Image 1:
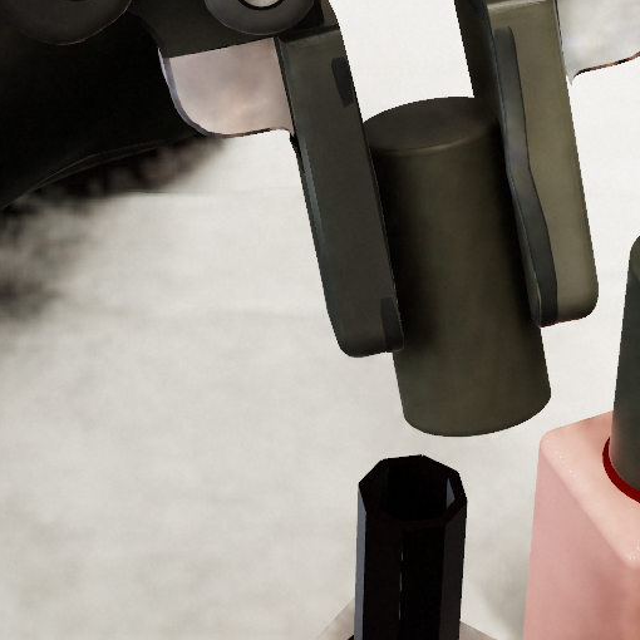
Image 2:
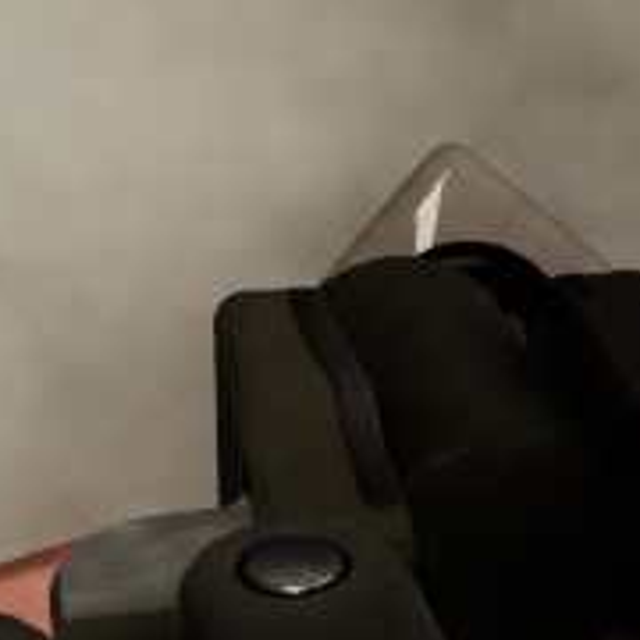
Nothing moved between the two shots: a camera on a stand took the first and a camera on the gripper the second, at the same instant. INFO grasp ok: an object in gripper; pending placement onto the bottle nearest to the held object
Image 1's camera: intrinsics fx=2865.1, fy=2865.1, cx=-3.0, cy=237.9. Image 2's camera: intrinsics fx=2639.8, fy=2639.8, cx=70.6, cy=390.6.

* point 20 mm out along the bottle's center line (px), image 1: (418, 366)
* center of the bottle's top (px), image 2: (489, 344)
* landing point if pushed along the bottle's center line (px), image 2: (391, 368)
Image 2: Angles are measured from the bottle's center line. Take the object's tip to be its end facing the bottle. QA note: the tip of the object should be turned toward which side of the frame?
Right
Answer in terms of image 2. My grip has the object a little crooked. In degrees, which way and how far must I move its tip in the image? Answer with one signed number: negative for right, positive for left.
-9°
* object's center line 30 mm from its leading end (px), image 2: (481, 539)
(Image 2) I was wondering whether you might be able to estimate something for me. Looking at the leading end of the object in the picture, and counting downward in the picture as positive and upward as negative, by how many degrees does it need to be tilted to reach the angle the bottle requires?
+20°
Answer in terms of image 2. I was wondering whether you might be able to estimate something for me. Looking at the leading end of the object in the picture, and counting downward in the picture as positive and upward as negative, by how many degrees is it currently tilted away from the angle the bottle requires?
-20°
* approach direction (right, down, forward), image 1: [0.06, 0.76, 0.64]
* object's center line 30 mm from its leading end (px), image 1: (433, 161)
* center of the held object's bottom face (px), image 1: (477, 404)
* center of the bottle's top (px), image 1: (412, 492)
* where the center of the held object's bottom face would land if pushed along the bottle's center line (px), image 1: (472, 477)
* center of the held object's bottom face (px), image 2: (394, 368)
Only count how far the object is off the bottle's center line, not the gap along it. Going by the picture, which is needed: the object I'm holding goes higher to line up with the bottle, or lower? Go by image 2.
higher
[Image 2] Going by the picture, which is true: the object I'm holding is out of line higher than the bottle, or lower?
lower
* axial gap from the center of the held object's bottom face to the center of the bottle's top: 11.7 mm
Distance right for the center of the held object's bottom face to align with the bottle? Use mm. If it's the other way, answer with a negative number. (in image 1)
-6.8
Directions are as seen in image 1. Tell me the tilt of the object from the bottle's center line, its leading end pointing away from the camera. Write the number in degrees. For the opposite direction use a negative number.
-18
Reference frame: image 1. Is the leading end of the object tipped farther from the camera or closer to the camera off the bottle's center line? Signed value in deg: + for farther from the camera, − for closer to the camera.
-18
